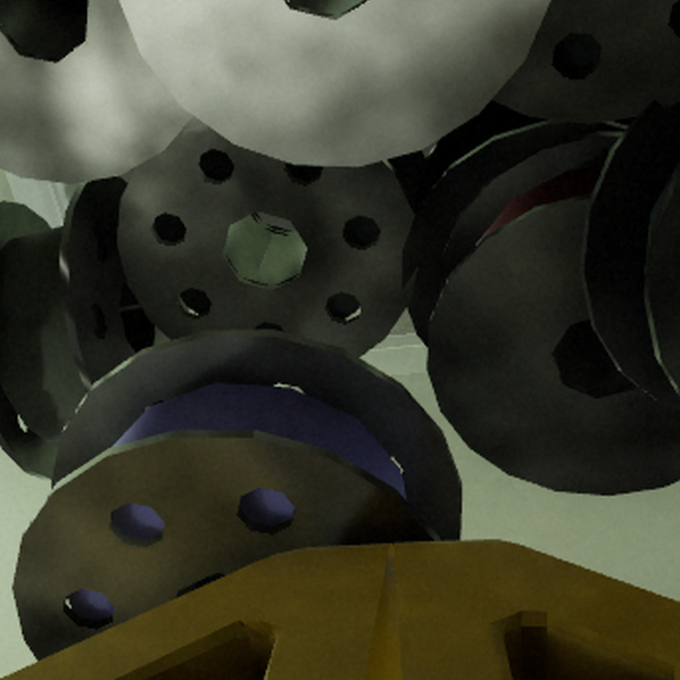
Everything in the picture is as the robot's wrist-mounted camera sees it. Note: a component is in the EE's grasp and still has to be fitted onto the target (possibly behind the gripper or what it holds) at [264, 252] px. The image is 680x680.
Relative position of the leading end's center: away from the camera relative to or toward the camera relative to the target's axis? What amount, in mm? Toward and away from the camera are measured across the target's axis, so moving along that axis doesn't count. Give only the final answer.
toward, 3.0 mm

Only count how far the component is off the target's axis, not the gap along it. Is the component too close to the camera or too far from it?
Too close

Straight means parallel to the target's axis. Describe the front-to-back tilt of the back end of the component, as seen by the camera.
Leaning toward the camera

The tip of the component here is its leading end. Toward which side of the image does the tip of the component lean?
Left

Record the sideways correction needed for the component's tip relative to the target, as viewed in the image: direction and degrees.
Right, 4.1°
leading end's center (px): [253, 506]
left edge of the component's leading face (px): [57, 447]
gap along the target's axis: 29.7 mm
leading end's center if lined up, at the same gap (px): [160, 519]
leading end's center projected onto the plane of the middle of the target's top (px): [338, 235]
